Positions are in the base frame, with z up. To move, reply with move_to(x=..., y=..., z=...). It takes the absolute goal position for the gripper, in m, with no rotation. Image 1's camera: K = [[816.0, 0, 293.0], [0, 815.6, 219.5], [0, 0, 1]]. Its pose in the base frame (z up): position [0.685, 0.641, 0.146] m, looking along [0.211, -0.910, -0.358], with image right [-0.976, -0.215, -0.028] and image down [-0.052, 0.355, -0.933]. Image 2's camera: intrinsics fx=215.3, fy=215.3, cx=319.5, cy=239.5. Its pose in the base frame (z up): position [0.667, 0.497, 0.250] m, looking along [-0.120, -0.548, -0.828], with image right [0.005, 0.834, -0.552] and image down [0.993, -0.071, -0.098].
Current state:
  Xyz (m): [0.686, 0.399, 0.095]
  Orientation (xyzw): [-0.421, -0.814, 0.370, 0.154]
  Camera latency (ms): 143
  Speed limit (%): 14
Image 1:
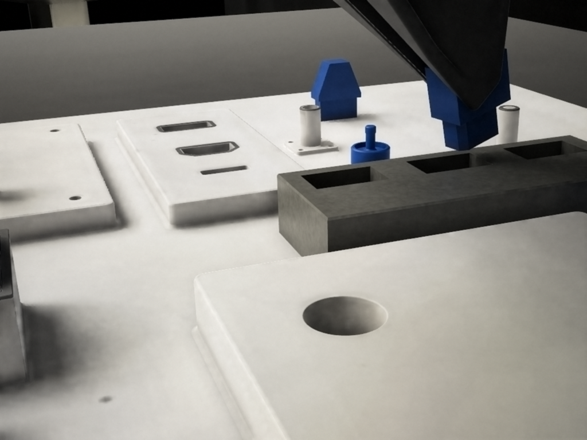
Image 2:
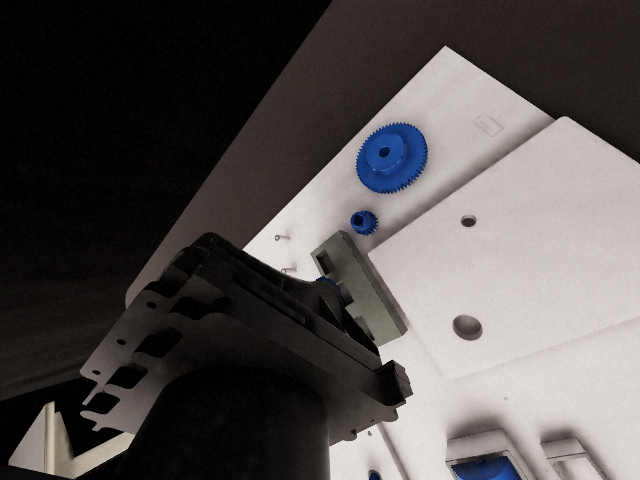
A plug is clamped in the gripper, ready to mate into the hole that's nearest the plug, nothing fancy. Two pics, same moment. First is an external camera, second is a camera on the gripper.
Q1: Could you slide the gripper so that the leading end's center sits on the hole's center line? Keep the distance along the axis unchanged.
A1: move_to(x=0.693, y=0.406, z=0.095)
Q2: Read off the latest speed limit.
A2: 14%
